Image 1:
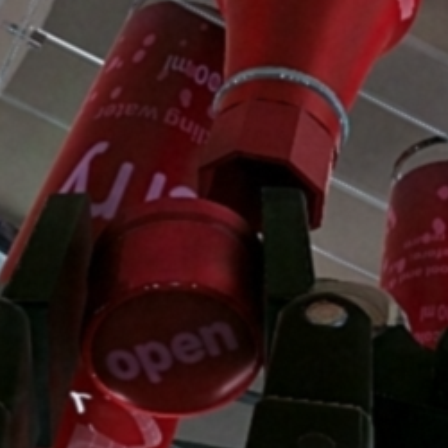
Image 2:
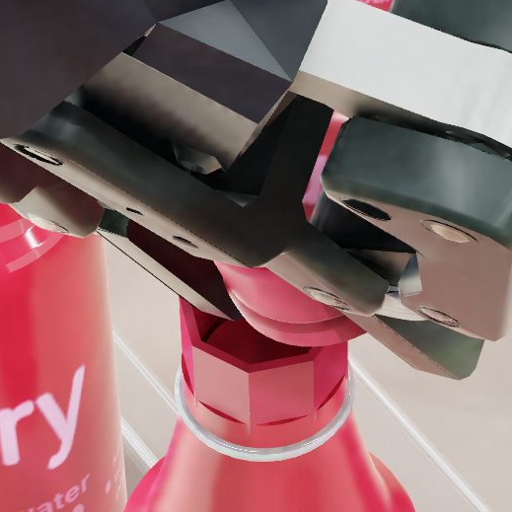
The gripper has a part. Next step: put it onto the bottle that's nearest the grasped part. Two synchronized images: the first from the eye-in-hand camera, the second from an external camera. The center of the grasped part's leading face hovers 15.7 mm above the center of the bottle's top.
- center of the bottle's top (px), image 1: (259, 197)
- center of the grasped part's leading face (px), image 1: (179, 268)
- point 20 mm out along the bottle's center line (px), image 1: (233, 298)
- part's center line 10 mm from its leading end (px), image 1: (176, 315)
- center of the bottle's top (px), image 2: (263, 305)
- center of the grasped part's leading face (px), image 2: (331, 255)
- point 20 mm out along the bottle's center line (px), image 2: (260, 214)
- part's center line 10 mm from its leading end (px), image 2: (307, 214)
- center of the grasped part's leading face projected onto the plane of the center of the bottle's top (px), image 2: (331, 326)
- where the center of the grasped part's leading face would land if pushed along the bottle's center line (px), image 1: (203, 193)
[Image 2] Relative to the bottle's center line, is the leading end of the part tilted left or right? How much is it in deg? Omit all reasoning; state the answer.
right, 18°
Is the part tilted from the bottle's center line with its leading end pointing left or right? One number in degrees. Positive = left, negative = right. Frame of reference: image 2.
-18
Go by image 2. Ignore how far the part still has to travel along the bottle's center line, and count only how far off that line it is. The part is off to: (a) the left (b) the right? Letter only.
b
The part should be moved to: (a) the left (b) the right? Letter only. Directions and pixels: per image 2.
a
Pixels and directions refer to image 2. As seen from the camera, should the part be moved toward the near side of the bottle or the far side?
far
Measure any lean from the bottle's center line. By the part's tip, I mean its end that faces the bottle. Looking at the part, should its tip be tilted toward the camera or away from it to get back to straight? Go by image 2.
toward
